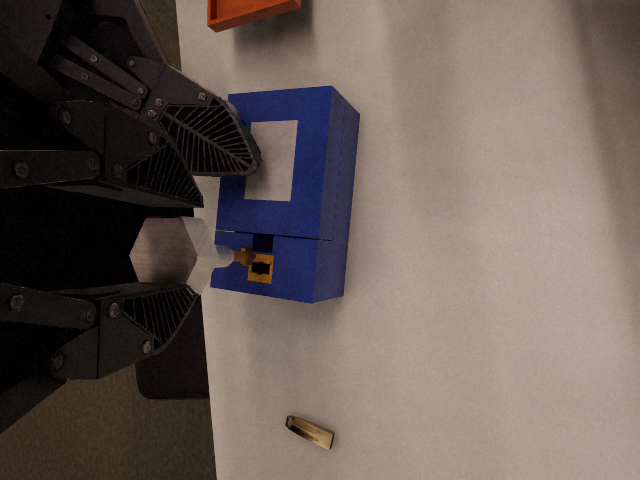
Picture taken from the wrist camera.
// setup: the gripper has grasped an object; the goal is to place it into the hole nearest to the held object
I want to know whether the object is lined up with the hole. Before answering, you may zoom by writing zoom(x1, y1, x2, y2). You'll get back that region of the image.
zoom(200, 200, 300, 300)
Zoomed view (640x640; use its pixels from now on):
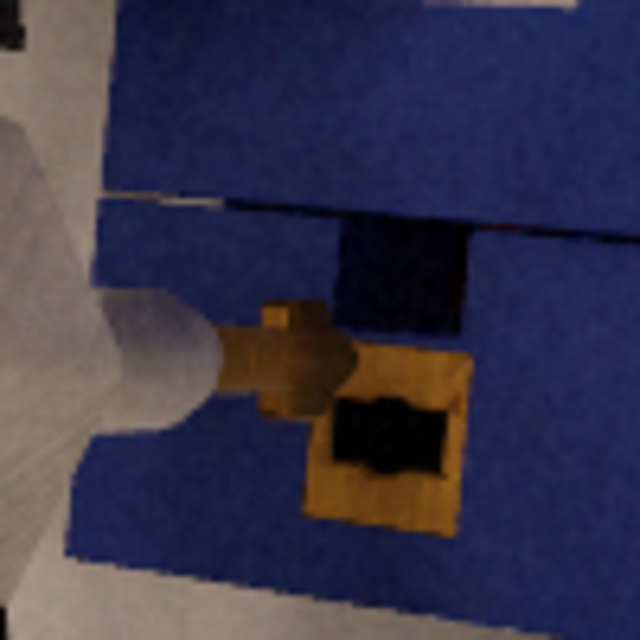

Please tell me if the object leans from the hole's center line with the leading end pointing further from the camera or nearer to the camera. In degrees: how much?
Nearer, 1 deg

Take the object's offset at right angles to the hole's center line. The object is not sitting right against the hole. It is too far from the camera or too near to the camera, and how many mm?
Too near to the camera, by 1.6 mm.

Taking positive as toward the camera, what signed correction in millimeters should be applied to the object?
-1.6 mm

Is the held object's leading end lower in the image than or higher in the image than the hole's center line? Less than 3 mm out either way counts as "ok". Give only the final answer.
Higher

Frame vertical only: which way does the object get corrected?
Toward the bottom
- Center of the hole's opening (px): (385, 435)
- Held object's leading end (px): (346, 358)
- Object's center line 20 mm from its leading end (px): (216, 359)
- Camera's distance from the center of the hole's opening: 25.8 cm
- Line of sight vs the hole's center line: 33 deg
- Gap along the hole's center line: 9.3 mm
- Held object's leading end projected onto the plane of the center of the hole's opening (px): (399, 359)
